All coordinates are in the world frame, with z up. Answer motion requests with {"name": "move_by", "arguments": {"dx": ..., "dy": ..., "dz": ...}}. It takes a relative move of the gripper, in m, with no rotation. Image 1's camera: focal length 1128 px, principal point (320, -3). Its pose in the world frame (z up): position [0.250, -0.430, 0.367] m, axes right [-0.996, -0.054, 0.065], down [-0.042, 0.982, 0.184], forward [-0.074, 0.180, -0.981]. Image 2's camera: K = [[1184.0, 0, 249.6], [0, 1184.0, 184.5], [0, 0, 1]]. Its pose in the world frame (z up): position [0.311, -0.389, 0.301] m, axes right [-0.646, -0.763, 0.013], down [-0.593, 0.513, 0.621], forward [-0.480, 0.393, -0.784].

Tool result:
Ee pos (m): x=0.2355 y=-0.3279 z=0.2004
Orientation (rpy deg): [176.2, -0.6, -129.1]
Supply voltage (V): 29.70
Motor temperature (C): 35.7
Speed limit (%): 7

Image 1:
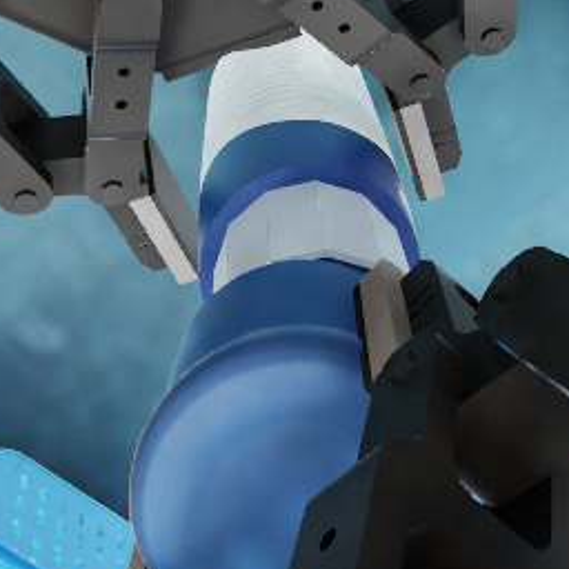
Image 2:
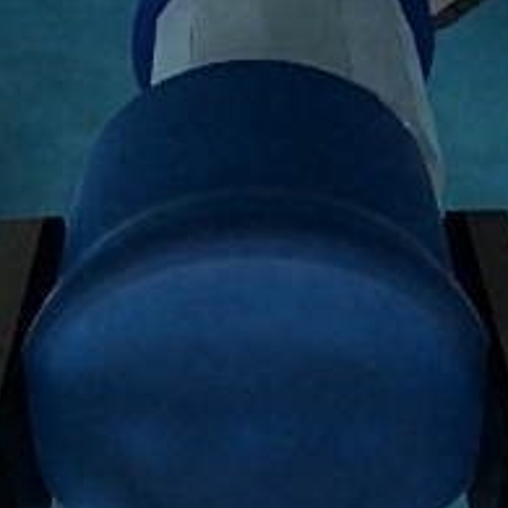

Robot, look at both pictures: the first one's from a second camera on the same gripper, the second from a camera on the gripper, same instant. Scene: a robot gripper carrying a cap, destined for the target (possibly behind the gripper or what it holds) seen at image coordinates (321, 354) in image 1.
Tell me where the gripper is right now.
x=0.2355 y=-0.3279 z=0.2004
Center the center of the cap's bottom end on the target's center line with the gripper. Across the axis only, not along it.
{"name": "move_by", "arguments": {"dx": -0.0032, "dy": -0.0037, "dz": 0.0000}}
